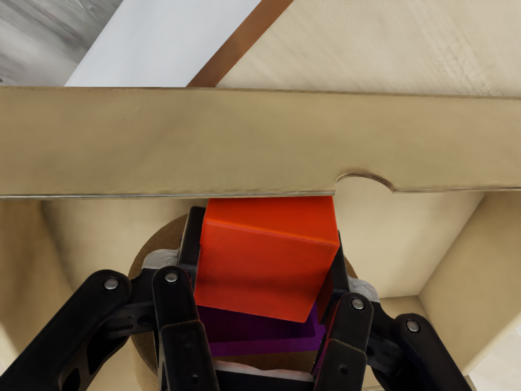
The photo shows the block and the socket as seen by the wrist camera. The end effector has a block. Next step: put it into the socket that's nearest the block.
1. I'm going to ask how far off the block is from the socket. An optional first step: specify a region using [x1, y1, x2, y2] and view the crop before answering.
[170, 180, 380, 390]
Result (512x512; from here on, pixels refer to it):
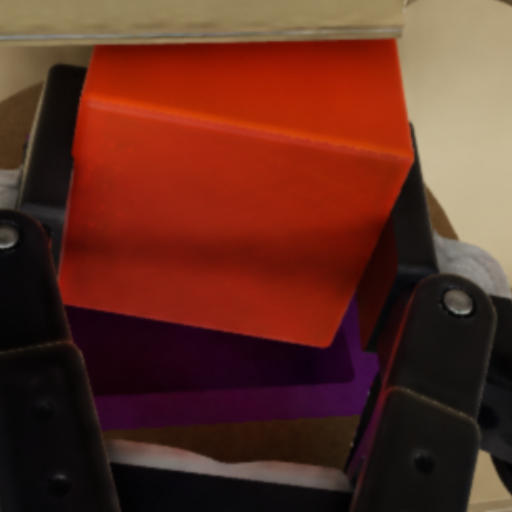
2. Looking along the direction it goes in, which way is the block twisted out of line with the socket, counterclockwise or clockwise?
It's twisted 12° clockwise out of line.
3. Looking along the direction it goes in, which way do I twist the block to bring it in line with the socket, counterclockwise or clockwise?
Twist it 12° counterclockwise.
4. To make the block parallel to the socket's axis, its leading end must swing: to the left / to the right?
Right
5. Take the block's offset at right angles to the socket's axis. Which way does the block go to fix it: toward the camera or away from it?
Toward the camera, 5.4 mm.
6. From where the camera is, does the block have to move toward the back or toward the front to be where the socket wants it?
front
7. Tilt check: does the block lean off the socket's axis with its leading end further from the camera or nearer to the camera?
Nearer
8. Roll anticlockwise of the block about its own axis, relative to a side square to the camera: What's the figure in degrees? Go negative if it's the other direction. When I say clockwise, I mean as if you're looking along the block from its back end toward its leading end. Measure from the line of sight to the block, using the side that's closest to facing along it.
7
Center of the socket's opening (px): (194, 259)
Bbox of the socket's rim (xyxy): [53, 152, 357, 398]
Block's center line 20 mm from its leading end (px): (220, 150)
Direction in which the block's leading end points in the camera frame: [-0.19, 0.78, 0.60]
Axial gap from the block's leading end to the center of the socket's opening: 5.5 mm
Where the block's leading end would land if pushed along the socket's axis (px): (197, 237)
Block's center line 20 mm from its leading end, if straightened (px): (215, 155)
